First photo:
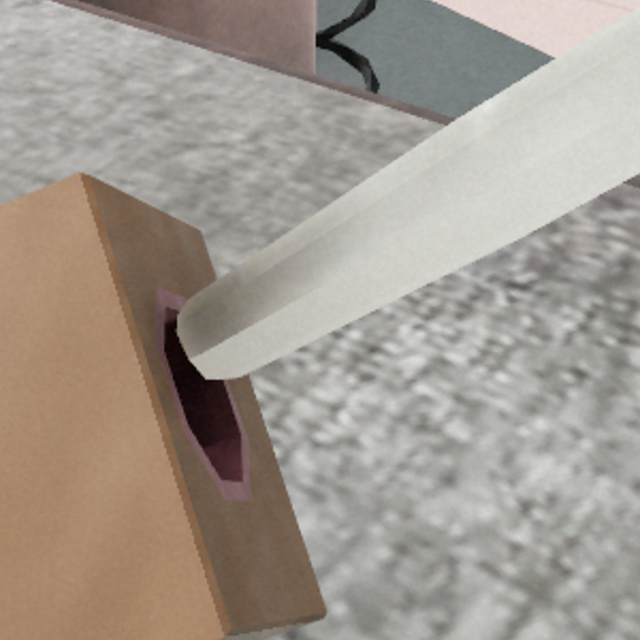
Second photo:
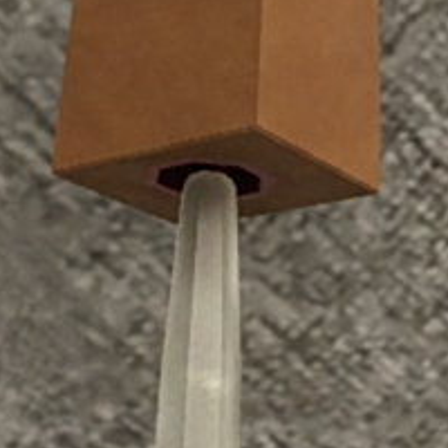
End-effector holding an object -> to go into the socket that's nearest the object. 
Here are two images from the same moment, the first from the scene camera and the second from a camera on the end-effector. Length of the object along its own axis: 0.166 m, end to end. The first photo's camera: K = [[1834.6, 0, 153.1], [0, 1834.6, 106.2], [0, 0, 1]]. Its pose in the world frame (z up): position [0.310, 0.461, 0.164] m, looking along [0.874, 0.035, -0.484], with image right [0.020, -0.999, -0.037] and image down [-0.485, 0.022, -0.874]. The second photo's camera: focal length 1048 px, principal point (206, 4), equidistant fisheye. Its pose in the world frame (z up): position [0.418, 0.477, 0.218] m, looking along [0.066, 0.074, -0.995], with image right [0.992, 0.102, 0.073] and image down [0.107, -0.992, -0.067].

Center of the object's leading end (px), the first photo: (197, 348)
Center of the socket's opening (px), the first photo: (204, 394)
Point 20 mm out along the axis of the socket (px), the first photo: (431, 308)
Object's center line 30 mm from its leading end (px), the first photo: (519, 160)
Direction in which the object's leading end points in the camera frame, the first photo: [-0.80, 0.51, 0.30]
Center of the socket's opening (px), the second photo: (210, 181)
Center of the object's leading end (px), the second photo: (209, 181)
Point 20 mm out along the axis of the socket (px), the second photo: (200, 320)
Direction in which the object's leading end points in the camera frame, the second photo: [0.04, -0.78, 0.62]
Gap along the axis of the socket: 1.7 mm
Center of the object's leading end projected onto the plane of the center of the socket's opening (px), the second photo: (210, 170)
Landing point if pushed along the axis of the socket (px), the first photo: (178, 355)
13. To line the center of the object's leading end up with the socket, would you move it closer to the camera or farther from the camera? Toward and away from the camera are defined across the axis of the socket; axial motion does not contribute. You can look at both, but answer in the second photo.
Farther
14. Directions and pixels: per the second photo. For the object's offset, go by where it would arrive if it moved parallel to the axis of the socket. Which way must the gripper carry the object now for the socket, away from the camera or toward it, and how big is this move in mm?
Away from the camera, 4.9 mm.
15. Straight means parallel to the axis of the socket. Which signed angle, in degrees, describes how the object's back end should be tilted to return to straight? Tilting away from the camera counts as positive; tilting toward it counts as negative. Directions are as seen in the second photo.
+10°
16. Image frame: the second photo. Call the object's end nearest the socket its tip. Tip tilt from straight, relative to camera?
10° away from the camera.
